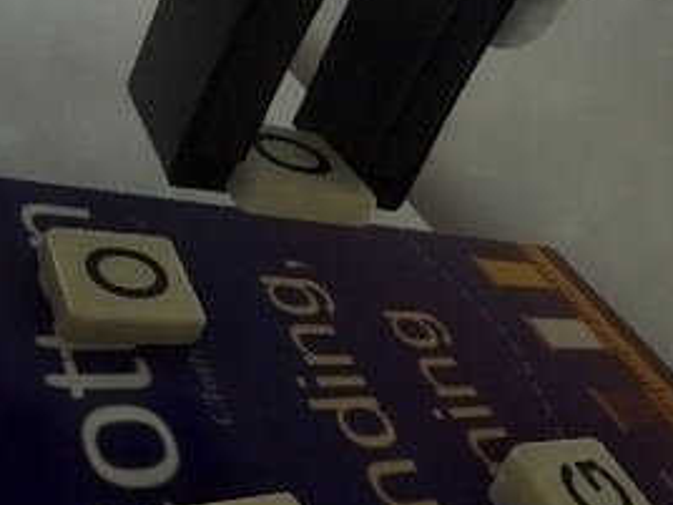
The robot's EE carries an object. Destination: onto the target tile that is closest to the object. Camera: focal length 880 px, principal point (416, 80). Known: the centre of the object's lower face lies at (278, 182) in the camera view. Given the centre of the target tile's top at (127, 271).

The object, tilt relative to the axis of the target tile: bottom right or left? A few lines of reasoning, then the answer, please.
Bottom at (278, 182)
10 mm back along its center line: (307, 116)
If it were straight, that would be at (310, 119)
The difference has a component of 4.0 px left
At about 7.77 px/mm, that's 4.0 / 7.77 = 0.5 mm
Its rear end leans asin(0.5 / 10) = 3° that way, so its bottom points right
=> Right
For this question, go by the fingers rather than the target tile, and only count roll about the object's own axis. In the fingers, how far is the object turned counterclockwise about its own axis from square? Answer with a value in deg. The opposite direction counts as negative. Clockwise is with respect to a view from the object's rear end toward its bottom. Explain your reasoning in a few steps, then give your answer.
Across its bottom, its midline runs from (212, 172) to (337, 191)
Square in the fingers, that would run from (213, 173) to (337, 191)
So it's rolled about 1° clockwise
=> -1
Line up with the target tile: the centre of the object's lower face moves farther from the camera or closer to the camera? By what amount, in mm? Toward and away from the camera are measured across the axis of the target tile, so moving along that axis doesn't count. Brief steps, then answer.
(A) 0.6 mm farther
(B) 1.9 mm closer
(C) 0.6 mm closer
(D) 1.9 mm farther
Bottom at (278, 182), target tile at (127, 271)
Gap along the axis ≈ 22.7 mm
Pushed straight on, it lands at (210, 316)
Its miss has a component of 8.2 px closer to the camera
Scale that way ≈ 4.3 px/mm
Offset = 8.2 / 4.3 = 1.9 mm
=> D
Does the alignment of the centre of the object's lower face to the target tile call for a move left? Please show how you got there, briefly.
Bottom at (278, 182), target tile at (127, 271)
Gap along the axis ≈ 22.7 mm
Pushed straight on, it lands at (210, 316)
Its miss has a component of 94.0 px right
Scale that way ≈ 7.3 px/mm
Offset = 94.0 / 7.3 = 12.9 mm
=> Yes
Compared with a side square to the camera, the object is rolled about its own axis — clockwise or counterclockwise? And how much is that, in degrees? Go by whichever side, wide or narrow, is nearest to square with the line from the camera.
34° counterclockwise
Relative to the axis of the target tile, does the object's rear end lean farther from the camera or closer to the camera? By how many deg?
4° farther
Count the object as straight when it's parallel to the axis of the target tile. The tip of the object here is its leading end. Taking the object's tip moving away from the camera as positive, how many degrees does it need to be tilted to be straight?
4°
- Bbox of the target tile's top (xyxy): [43, 222, 212, 321]
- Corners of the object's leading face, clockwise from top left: (188, 136), (309, 158), (370, 229), (239, 213)
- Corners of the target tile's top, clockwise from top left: (43, 222), (171, 234), (212, 321), (72, 317)
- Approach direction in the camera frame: [-0.46, 0.85, 0.27]
